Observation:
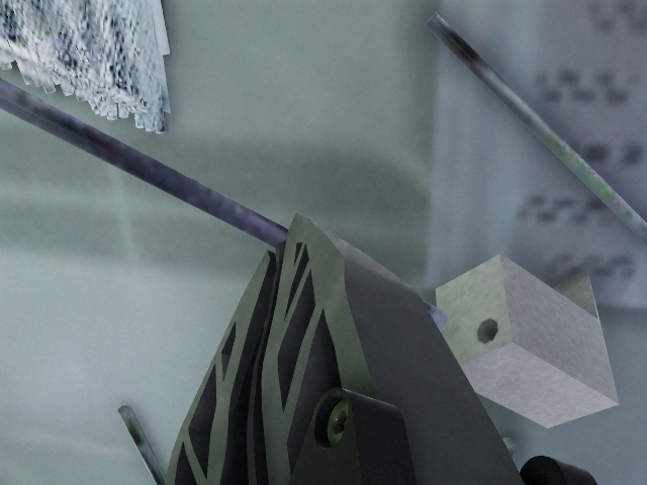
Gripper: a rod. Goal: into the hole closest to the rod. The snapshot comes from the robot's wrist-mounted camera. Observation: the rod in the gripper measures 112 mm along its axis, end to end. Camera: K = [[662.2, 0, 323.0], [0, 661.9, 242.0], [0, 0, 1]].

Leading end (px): [440, 320]
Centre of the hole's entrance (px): [487, 330]
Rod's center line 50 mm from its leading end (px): [258, 226]
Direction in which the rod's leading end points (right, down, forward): [0.80, 0.42, 0.43]
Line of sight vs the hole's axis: 46°
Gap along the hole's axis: 12.5 mm
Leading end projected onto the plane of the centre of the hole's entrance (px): [475, 339]
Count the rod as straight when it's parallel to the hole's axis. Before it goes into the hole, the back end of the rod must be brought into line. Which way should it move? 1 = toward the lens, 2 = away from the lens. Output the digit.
1
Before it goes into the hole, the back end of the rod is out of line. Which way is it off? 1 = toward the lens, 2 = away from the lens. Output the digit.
2
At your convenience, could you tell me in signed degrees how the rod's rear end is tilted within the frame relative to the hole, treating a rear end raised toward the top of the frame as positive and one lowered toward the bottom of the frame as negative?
-2°
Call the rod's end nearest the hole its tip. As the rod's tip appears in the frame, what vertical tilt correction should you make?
Tip tilted down
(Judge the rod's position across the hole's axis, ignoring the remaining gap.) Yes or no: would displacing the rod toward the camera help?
Yes
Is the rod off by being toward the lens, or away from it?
Away from the lens, 1.9 mm.
